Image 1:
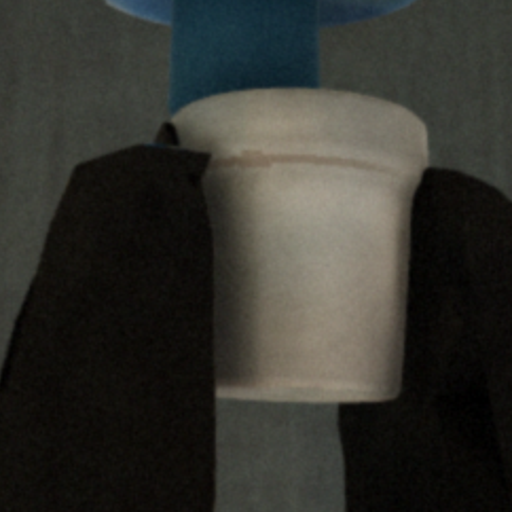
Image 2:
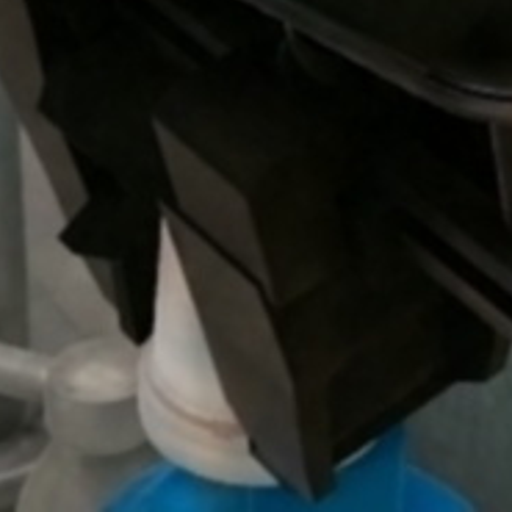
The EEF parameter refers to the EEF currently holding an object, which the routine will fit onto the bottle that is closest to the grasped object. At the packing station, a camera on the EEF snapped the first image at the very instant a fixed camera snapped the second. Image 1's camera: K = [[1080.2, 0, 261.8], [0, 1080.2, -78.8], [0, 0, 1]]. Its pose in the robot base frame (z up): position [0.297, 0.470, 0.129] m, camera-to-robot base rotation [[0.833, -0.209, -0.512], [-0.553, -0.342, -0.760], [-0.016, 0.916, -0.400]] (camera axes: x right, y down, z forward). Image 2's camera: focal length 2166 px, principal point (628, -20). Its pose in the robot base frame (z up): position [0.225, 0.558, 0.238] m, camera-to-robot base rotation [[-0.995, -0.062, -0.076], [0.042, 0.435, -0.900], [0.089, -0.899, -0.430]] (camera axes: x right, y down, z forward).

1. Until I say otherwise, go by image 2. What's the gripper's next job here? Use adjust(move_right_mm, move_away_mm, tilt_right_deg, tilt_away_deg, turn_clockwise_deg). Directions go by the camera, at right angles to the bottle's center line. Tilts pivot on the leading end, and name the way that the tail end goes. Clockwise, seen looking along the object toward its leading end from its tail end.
adjust(5.9, -1.0, 1, 3, 0)
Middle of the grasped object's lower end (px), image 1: (297, 127)
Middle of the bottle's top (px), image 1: (244, 115)
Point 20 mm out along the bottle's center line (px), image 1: (239, 327)
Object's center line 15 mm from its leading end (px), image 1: (294, 287)
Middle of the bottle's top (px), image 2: (327, 422)
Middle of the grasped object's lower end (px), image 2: (268, 402)
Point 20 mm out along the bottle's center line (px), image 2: (333, 253)
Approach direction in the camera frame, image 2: [-0.09, 0.90, 0.43]
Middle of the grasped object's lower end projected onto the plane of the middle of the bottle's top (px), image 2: (267, 416)
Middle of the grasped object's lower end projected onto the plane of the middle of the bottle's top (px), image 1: (297, 109)
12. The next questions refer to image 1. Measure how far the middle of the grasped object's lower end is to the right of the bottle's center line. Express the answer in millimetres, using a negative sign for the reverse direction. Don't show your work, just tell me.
5.3
